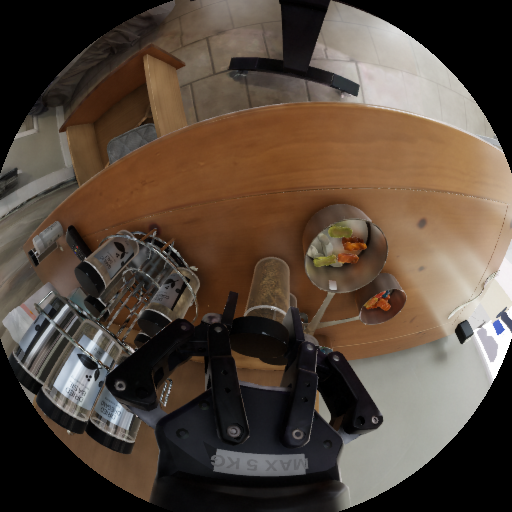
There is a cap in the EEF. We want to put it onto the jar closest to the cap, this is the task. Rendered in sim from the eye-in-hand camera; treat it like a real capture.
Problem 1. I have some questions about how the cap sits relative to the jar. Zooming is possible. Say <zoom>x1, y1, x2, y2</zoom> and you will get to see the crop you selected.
<zoom>160, 230, 330, 400</zoom>
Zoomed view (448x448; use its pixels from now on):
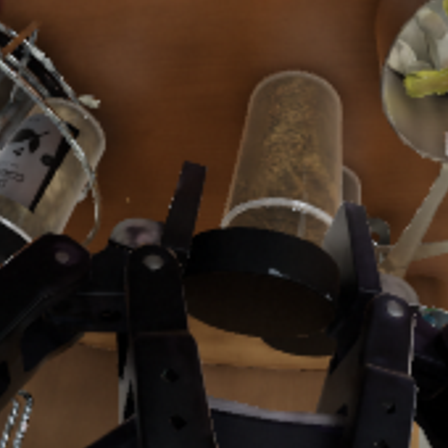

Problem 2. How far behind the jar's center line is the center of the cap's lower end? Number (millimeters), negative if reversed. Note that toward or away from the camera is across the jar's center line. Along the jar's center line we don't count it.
-25

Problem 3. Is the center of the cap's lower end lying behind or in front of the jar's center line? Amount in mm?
in front, 25 mm

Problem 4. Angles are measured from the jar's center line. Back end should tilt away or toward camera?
toward

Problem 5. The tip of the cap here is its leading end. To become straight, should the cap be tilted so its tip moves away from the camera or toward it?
It should be tilted so its tip moves away from the camera.

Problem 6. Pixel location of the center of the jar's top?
(279, 242)

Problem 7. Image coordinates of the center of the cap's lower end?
(259, 269)

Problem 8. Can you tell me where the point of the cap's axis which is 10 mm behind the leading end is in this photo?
(253, 301)

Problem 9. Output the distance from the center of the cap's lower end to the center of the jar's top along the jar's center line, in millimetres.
28 mm

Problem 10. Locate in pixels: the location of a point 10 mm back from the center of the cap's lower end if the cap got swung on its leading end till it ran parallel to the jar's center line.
(254, 300)
